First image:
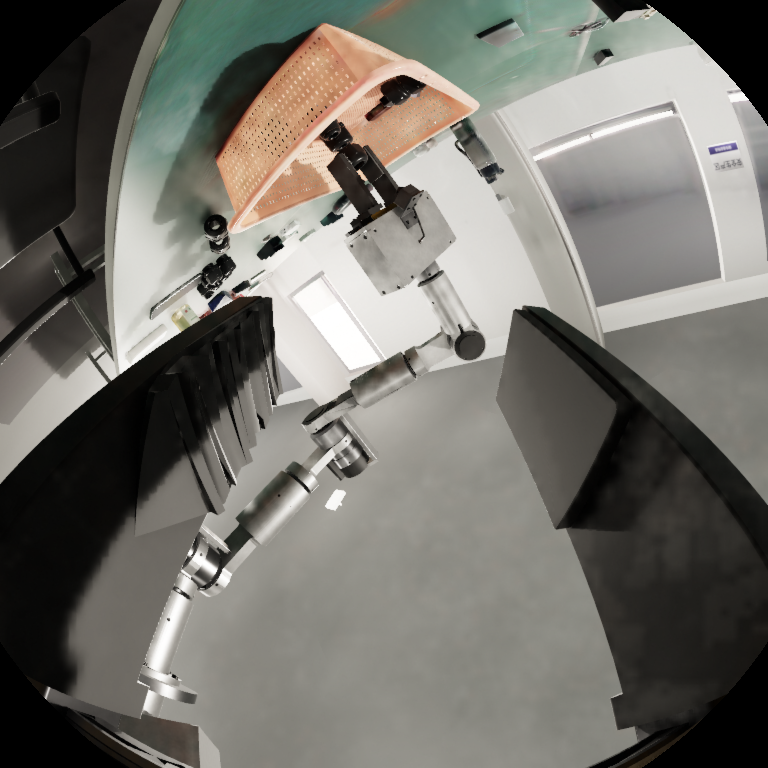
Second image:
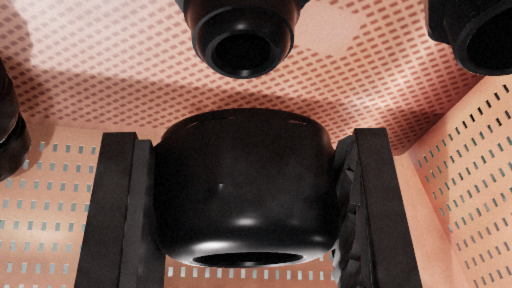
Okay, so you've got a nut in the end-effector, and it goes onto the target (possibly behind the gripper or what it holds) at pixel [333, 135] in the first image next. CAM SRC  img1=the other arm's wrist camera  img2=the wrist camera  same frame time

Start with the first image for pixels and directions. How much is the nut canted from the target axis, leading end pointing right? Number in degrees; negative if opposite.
-7
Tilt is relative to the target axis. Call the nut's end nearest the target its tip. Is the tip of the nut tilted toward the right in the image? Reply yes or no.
no
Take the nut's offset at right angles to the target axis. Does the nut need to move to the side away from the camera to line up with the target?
No
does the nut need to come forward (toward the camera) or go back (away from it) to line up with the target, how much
forward, 2.4 mm
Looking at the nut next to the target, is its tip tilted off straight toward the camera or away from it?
Its tip is tilted off away from the camera.
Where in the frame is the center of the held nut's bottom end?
(344, 153)
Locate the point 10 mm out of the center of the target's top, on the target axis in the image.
(338, 141)
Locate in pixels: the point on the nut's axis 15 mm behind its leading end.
(352, 160)
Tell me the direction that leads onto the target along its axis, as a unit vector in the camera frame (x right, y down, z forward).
[-0.55, -0.74, -0.40]
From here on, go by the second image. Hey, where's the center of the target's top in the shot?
(243, 56)
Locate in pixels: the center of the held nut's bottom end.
(245, 142)
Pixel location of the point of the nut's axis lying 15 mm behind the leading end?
(247, 206)
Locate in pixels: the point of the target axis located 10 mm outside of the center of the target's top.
(244, 86)
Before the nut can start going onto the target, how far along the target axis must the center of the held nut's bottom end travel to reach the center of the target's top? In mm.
28.1 mm
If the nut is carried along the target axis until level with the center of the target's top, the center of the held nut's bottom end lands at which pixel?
(242, 47)
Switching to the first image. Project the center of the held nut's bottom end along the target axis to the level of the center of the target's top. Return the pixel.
(332, 137)
